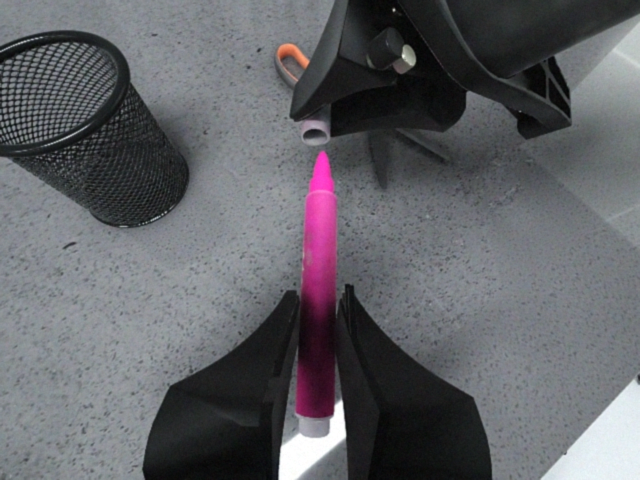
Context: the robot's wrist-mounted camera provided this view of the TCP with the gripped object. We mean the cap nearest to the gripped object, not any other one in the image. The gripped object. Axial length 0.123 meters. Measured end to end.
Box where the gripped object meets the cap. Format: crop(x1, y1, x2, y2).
crop(260, 120, 370, 230)
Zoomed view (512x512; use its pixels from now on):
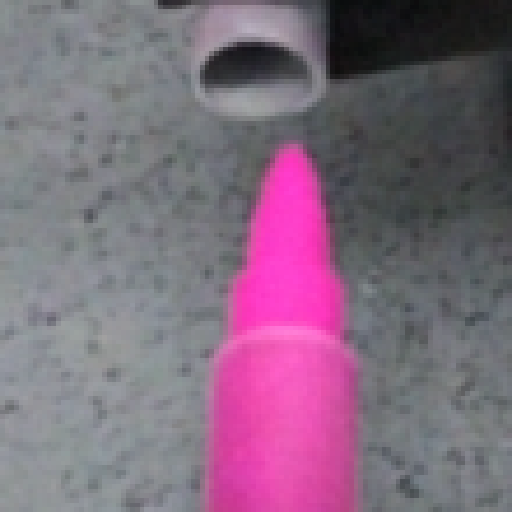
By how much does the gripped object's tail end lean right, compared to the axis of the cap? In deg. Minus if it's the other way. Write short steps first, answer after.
Leading end at [292, 149]
30 mm back along its center line: [284, 404]
If it were straight, that would be at [285, 401]
The difference has a component of 0.1 px left
At about 9.9 px/mm, that's 0.1 / 9.9 = 0.0 mm
Its tail end leans asin(0.0 / 30) = 0° that way
So: 0
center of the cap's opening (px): [256, 79]
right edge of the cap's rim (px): [313, 81]
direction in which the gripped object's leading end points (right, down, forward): [0.03, -0.95, 0.31]
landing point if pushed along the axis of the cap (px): [294, 75]
